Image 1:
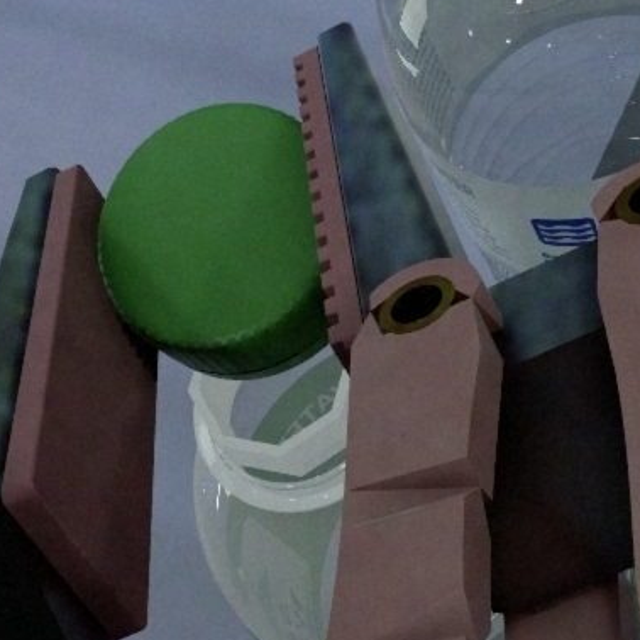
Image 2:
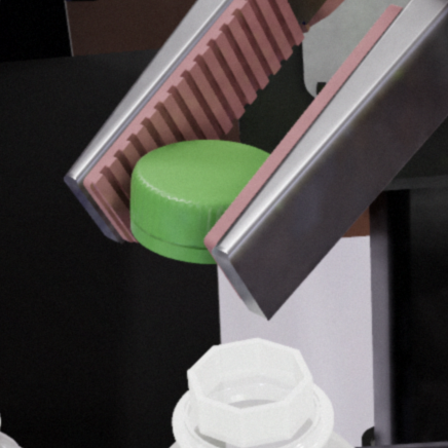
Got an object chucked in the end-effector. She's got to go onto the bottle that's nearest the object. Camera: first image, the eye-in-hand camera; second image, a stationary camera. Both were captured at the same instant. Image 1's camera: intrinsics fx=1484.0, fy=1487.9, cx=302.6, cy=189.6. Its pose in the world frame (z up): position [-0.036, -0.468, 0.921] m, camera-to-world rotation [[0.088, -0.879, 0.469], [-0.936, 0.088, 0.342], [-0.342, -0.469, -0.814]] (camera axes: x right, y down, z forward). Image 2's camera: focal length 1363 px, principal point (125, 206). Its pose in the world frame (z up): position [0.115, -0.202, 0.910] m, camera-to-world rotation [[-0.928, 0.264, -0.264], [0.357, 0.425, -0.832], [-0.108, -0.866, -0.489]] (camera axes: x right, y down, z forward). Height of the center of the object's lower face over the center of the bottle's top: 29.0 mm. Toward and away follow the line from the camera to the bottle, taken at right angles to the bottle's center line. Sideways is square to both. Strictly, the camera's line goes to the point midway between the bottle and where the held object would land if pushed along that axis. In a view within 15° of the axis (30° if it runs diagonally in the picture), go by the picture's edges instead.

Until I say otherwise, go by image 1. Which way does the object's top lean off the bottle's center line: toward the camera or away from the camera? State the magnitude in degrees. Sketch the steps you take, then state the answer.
Leading end at (252, 255)
10 mm back along its center line: (218, 225)
If it were straight, that would be at (218, 214)
The difference has a component of 7.2 px toward the camera
At about 7.47 px/mm, that's 7.2 / 7.47 = 1.0 mm
Its top leans asin(1.0 / 10) = 6° that way, so its leading end points away from the camera
=> 6 deg toward

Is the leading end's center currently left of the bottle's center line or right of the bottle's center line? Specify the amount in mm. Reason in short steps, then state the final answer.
Leading end at (252, 255), bottle at (272, 370)
Gap along the axis ≈ 29.0 mm
Pushed straight on, it lands at (335, 352)
Its miss has a component of 58.6 px right
Scale that way ≈ 7.72 px/mm
Offset = 58.6 / 7.72 = 7.6 mm
=> 7.6 mm right

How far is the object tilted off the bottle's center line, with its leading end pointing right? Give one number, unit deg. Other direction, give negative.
5

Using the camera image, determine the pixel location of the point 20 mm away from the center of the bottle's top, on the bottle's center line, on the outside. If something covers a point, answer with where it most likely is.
(212, 307)

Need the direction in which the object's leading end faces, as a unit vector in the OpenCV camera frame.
[0.34, 0.36, 0.87]

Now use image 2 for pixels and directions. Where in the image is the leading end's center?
(209, 226)

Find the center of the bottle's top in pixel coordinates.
(249, 374)

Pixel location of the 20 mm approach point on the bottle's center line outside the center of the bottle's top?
(242, 286)

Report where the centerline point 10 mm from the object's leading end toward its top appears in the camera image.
(211, 177)

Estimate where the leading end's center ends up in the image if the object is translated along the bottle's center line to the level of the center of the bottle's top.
(220, 354)
